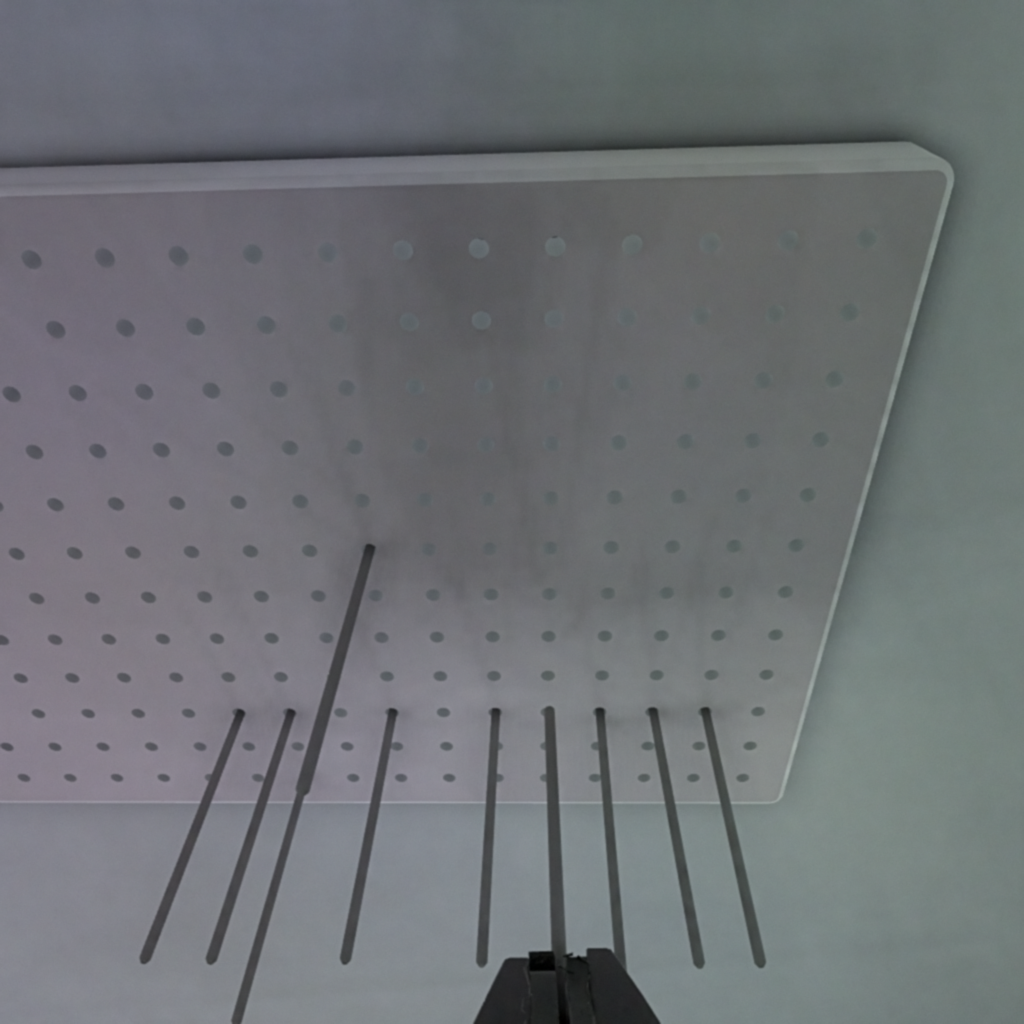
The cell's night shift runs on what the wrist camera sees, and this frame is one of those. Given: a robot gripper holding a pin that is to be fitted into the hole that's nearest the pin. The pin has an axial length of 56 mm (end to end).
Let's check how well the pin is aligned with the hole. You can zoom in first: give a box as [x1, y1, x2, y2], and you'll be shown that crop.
[400, 600, 730, 930]
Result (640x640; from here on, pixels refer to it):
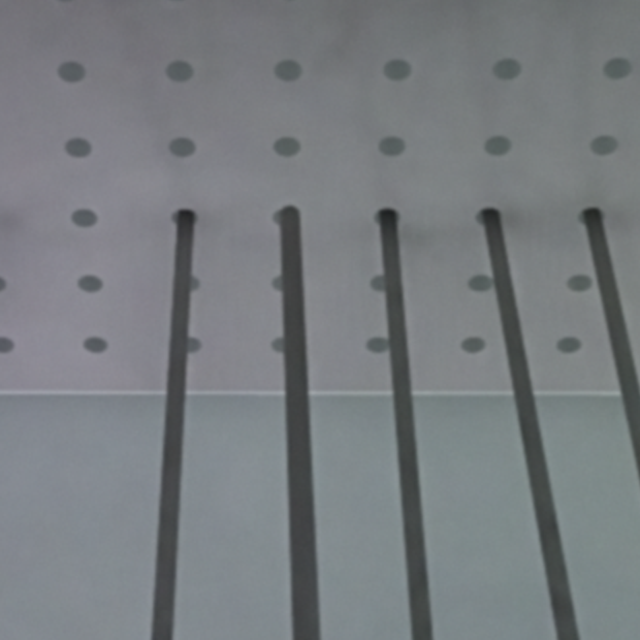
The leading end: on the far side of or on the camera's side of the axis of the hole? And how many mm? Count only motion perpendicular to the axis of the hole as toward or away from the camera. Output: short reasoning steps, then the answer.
Leading end at [289, 209], hole at [288, 70]
Gap along the axis ≈ 16.2 mm
Pushed straight in, it lands at [287, 73]
Its miss has a component of 3.1 px away from the camera
Scale that way ≈ 8.09 px/mm
Offset = 3.1 / 8.09 = 0.4 mm
Final answer: far side, 0.4 mm
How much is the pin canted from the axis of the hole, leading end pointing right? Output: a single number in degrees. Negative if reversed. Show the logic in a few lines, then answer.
Leading end at [289, 209]
30 mm back along its center line: [300, 492]
If it were straight, that would be at [295, 550]
The difference has a component of 6.6 px right
At about 15.09 px/mm, that's 6.6 / 15.09 = 0.4 mm
Its rear end leans asin(0.4 / 30) = 1° that way, so its leading end points left
Final answer: -1
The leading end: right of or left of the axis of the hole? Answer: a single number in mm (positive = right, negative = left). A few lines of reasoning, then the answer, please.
Leading end at [289, 209], hole at [288, 70]
Gap along the axis ≈ 16.2 mm
Pushed straight in, it lands at [287, 73]
Its miss has a component of 1.0 px left
Scale that way ≈ 10.99 px/mm
Offset = 1.0 / 10.99 = 0.1 mm
Final answer: -0.1
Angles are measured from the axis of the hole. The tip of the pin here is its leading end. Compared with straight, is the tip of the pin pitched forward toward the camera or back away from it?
The tip is pitched back away from the camera.
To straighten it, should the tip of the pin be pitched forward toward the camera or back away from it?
The tip should be pitched forward toward the camera.
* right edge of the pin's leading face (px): [299, 209]
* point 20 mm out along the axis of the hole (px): [291, 242]
